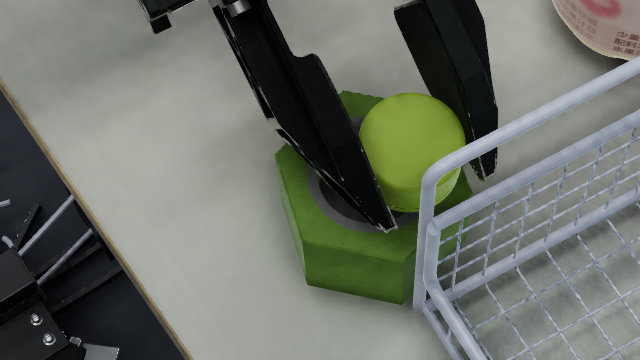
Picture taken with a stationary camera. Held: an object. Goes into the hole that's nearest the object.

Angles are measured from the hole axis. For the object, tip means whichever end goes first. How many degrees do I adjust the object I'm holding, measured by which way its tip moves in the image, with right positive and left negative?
3°
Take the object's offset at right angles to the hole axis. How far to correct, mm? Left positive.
9.8 mm
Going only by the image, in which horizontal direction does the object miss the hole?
Rightward
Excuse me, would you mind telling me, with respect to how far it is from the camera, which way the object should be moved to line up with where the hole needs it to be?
Nearer the camera
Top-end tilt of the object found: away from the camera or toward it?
The top end is tilted 7° toward the camera.
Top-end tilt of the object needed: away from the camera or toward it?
The top end needs tilting 7° away from the camera.
